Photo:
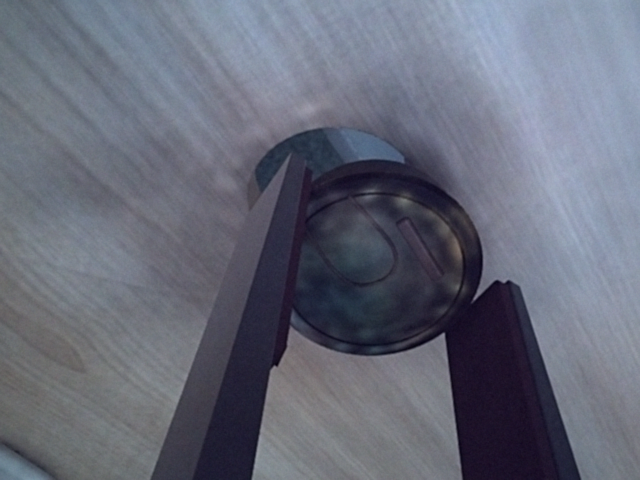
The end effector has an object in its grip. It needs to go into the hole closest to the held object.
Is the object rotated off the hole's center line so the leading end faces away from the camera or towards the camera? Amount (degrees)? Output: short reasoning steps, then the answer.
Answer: If it were straight, the object would be seen about 39° from end-on
It's seen about 31° from end-on
Its rear end leans 39 - 31 = 8° towards the camera, so its leading end points away from the camera
Answer: Away, 8°
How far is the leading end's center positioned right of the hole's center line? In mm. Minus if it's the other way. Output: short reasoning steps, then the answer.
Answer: Leading end at [372, 239], hole at [333, 203]
Gap along the axis ≈ 15.3 mm
Pushed straight in, it lands at [370, 202]
Its miss has a component of 37.2 px right
Scale that way ≈ 3.85 px/mm
Offset = 37.2 / 3.85 = 9.7 mm
Answer: 9.7
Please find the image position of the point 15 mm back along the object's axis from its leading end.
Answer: [376, 272]
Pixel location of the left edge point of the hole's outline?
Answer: [247, 204]
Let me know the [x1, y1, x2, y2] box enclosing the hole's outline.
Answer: [248, 128, 419, 268]
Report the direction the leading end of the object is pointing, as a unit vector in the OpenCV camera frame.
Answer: [0.01, -0.51, 0.86]
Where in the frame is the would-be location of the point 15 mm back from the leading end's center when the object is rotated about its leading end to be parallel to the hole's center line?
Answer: [374, 280]
